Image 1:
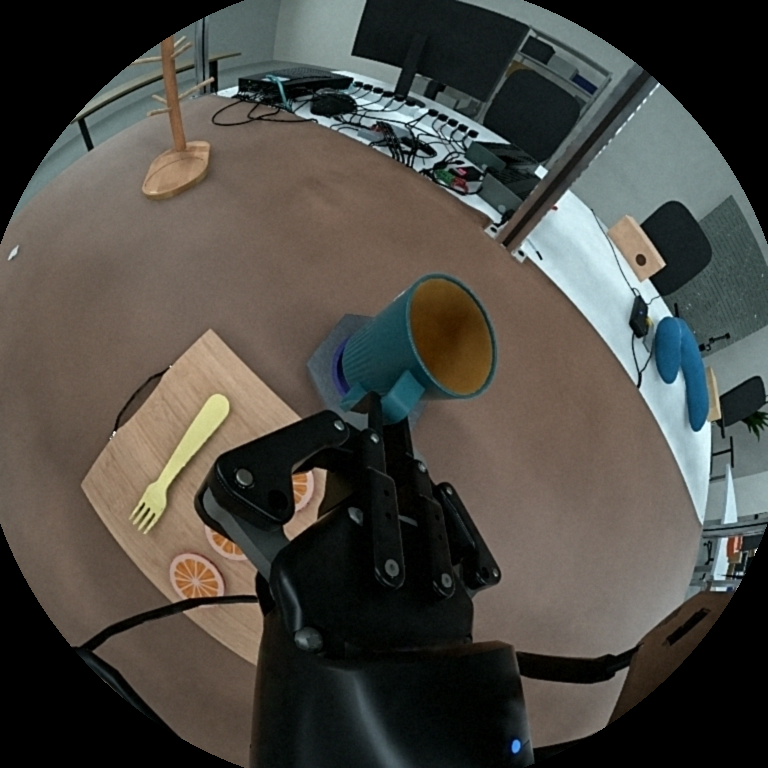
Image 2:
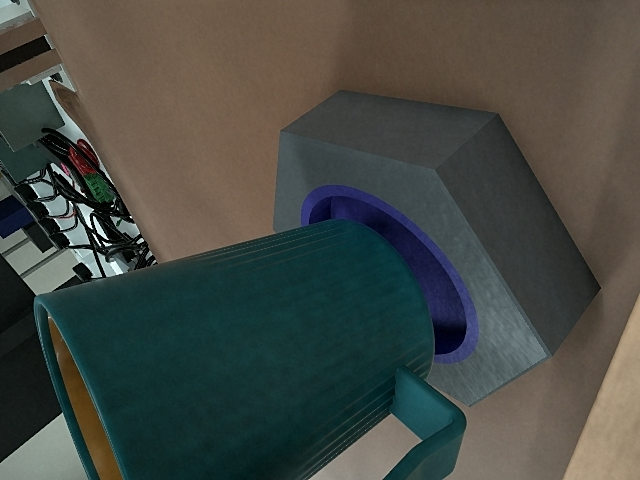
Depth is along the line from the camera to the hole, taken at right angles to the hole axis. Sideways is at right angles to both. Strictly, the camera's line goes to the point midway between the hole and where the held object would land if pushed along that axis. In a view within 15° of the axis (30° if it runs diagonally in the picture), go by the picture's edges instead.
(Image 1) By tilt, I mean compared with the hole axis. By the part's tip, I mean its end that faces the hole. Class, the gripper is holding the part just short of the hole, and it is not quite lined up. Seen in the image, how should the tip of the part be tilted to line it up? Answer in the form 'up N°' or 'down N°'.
down 6°
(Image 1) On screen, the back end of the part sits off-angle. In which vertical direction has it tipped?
Down
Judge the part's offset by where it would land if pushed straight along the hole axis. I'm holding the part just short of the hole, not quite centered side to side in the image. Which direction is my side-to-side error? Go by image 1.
Leftward.
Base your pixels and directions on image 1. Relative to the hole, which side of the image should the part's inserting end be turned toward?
Right
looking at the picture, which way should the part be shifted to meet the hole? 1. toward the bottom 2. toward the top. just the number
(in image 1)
2
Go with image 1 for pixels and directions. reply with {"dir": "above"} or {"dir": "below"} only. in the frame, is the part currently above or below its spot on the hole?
{"dir": "below"}
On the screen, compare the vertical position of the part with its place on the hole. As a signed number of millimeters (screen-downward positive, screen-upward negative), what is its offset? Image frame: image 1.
+1.6 mm
